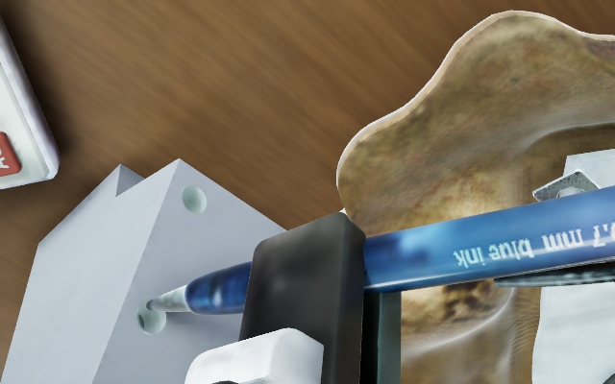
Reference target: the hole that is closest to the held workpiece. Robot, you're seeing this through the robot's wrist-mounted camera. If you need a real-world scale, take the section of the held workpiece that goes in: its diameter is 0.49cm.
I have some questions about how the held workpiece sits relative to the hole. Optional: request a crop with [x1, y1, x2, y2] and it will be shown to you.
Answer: [120, 254, 250, 384]
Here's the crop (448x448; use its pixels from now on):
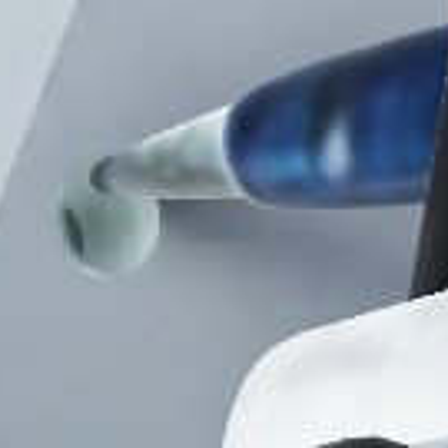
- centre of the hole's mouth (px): x=110, y=217
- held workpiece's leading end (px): x=94, y=179
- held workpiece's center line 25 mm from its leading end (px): x=353, y=134
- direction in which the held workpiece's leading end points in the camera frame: [-0.78, 0.21, 0.60]
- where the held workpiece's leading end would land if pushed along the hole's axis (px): x=91, y=180
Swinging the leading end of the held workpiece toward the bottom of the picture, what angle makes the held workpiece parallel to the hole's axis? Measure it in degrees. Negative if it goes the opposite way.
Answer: 7
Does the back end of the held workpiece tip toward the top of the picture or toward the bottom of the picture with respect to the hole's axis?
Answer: down
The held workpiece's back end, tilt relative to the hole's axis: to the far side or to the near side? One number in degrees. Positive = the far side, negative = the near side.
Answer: 6
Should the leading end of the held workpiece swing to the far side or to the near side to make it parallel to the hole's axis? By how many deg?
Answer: far side, 6 degrees
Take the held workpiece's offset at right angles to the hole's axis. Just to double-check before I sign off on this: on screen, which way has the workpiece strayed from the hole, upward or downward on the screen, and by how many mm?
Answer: Upward, 2.8 mm
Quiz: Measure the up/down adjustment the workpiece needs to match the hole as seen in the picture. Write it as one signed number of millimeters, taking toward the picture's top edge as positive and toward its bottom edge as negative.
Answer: -2.8 mm
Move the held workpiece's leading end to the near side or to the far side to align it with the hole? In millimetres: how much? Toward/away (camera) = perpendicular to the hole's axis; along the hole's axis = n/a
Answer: far side, 0.4 mm
